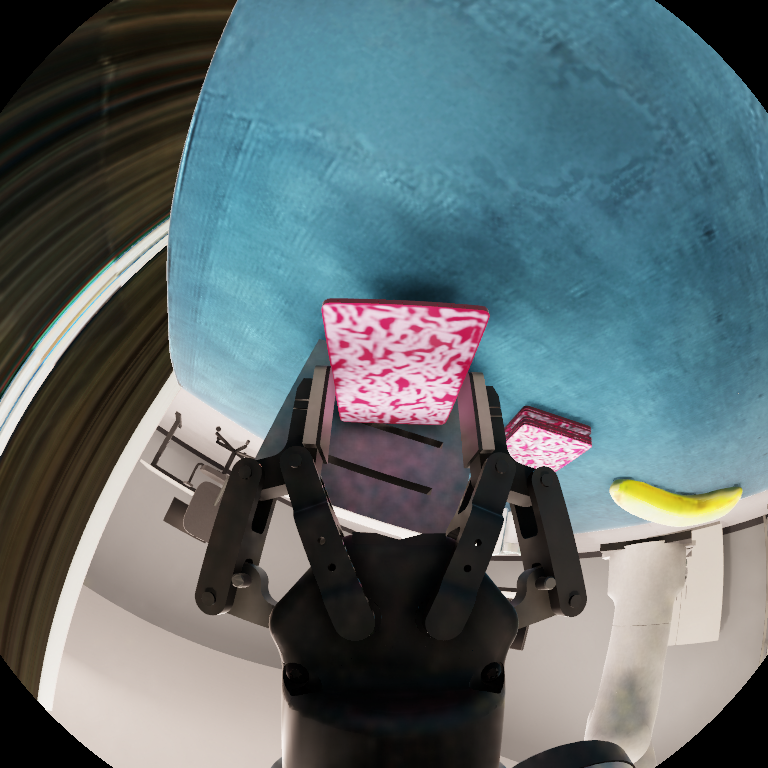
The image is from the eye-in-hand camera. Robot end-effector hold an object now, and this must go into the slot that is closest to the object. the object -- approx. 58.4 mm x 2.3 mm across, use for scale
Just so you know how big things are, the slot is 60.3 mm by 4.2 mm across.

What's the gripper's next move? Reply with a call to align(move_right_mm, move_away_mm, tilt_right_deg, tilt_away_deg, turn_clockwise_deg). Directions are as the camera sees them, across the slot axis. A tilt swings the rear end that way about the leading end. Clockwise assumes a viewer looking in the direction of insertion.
align(0.7, -2.7, 4, 2, 16)
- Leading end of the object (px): (393,421)
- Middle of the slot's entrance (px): (392,429)
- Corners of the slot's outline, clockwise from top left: (343,410), (443,442), (441,448), (340,416)
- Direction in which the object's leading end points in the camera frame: [-0.03, 0.54, 0.84]
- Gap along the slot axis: 4.6 mm
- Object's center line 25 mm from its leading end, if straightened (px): (400,398)
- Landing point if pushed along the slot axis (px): (392,425)
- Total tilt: 5°
